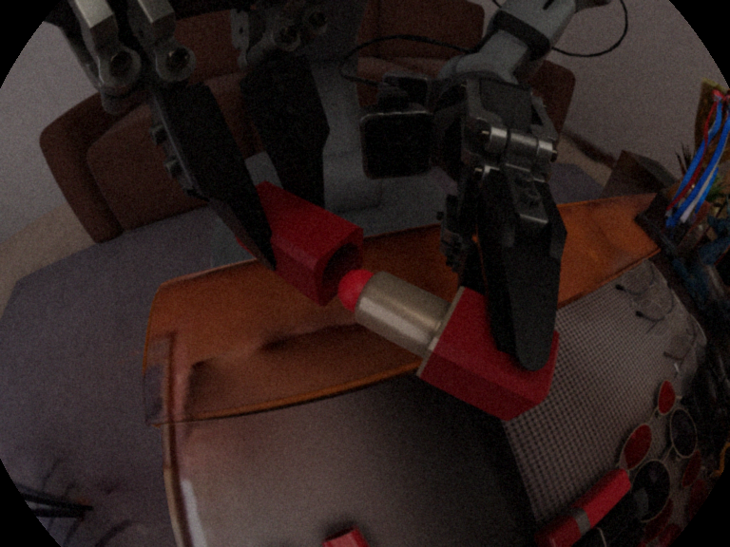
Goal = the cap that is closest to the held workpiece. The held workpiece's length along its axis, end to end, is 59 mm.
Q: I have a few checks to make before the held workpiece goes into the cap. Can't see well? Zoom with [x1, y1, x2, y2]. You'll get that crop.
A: [250, 120, 510, 380]
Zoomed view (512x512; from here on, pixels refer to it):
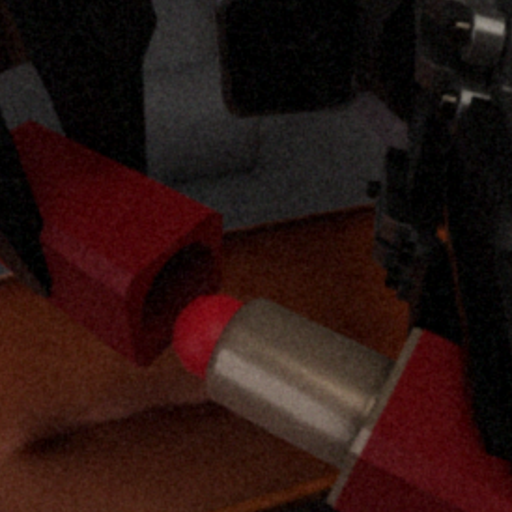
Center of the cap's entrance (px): (179, 291)
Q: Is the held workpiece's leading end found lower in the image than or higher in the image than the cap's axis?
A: Lower
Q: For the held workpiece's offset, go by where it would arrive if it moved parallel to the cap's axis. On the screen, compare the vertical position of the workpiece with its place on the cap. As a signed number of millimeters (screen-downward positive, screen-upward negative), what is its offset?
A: +3.2 mm
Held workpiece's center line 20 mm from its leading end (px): (306, 384)
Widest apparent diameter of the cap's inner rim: 112 px
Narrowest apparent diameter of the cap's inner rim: 52 px
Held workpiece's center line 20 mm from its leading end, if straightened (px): (299, 394)
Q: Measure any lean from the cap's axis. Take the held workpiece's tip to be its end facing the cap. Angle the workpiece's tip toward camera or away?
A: away
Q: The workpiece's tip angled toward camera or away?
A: toward
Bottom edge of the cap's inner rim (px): (148, 339)
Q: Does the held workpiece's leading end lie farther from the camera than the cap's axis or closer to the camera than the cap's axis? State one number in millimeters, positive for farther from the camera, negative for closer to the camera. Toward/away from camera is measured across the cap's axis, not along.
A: -1.7
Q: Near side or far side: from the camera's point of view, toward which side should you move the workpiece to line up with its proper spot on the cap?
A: Far side
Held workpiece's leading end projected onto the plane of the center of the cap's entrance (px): (163, 307)
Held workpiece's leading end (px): (182, 319)
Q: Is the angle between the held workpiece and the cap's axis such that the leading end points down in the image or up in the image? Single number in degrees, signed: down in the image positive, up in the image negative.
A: 5
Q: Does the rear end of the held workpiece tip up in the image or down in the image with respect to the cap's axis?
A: Up
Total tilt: 5°
